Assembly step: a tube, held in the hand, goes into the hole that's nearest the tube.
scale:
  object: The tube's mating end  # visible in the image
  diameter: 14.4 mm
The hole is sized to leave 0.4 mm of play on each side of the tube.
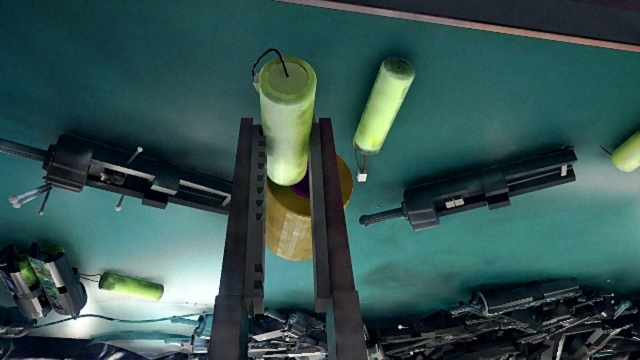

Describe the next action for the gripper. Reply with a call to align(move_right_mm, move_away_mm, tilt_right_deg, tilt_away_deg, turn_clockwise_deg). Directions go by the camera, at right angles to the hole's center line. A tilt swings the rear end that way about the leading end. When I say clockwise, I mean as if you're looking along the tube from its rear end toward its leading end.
align(9.4, 1.8, 4, 10, 0)
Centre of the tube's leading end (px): (286, 168)
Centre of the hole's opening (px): (310, 177)
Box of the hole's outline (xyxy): [290, 161, 330, 195]
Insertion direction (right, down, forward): [-0.19, 0.55, 0.82]
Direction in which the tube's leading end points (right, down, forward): [-0.08, 0.42, 0.91]
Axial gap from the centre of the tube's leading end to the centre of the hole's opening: 4.4 mm
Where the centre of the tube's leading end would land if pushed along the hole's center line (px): (284, 175)
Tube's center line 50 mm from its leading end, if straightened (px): (309, 60)
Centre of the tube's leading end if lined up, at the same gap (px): (312, 171)
